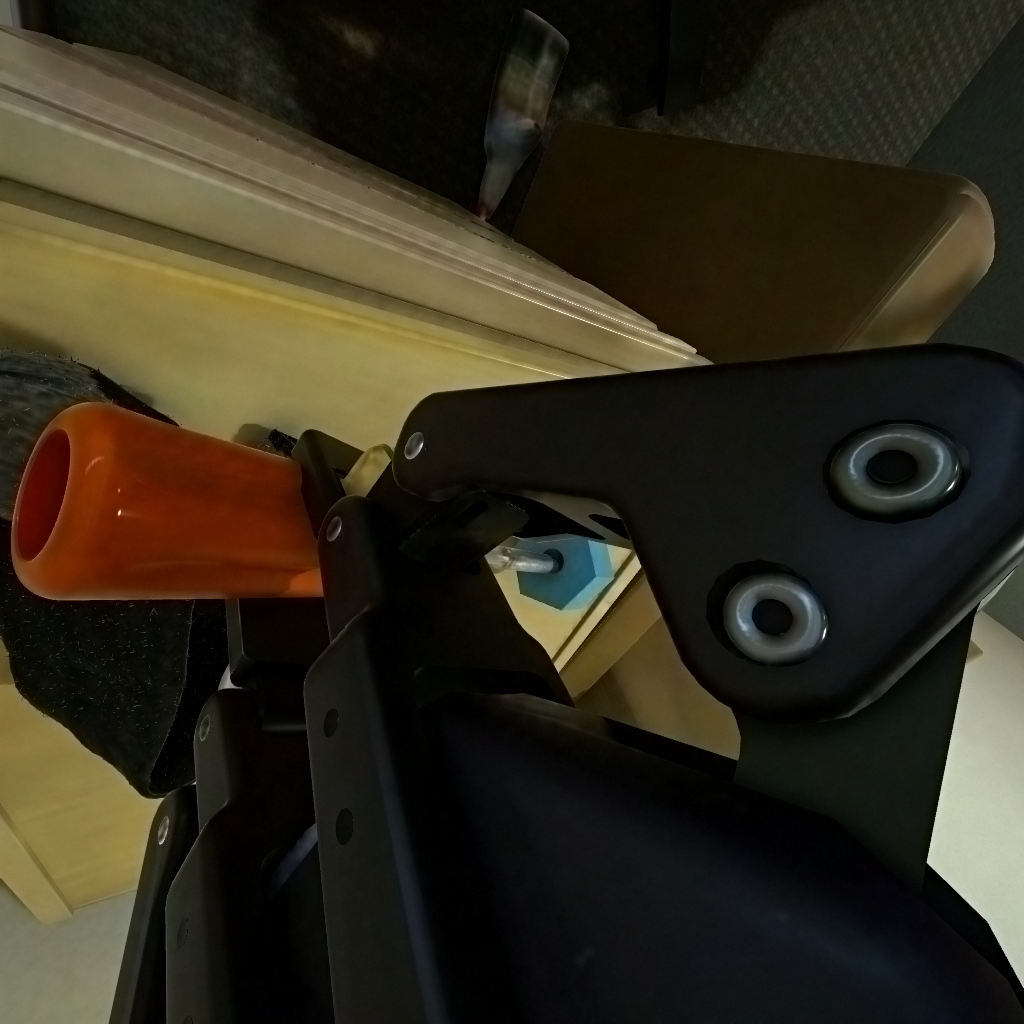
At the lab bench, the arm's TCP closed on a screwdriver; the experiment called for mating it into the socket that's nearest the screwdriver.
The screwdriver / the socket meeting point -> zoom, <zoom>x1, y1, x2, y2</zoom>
<zoom>510, 520, 610, 620</zoom>
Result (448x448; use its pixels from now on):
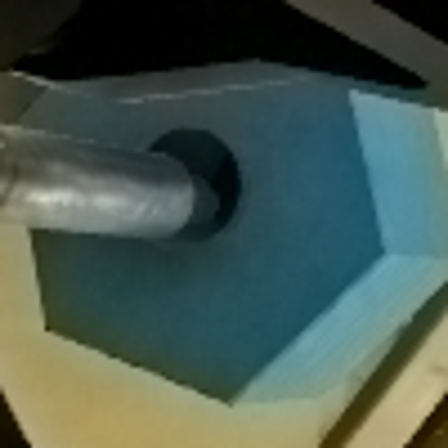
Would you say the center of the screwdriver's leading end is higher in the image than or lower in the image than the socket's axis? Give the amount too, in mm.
Lower, 1.8 mm
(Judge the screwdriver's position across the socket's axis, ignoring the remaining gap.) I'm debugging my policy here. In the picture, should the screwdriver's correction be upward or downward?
Upward
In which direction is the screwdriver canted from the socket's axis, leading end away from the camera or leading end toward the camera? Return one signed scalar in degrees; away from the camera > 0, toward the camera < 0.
+1
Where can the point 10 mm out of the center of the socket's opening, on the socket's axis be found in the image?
(150, 180)
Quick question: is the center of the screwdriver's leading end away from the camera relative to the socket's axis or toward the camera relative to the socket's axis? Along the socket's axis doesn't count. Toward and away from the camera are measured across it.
Toward
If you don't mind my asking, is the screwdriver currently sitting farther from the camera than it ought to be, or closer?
closer
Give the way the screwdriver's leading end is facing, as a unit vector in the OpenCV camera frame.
[0.49, 0.16, 0.86]
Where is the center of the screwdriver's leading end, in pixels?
(211, 203)
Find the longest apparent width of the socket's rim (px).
116 px
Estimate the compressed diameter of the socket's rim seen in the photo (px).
104 px
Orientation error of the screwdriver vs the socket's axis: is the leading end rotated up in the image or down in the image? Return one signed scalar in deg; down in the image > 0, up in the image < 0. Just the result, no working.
0
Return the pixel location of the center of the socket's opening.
(187, 185)
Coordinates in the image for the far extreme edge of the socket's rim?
(135, 178)
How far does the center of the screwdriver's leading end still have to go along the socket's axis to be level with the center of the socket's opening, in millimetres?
1.4 mm
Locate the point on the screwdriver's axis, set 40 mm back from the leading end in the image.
(52, 181)
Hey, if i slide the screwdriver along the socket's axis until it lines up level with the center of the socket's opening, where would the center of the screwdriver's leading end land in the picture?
(216, 204)
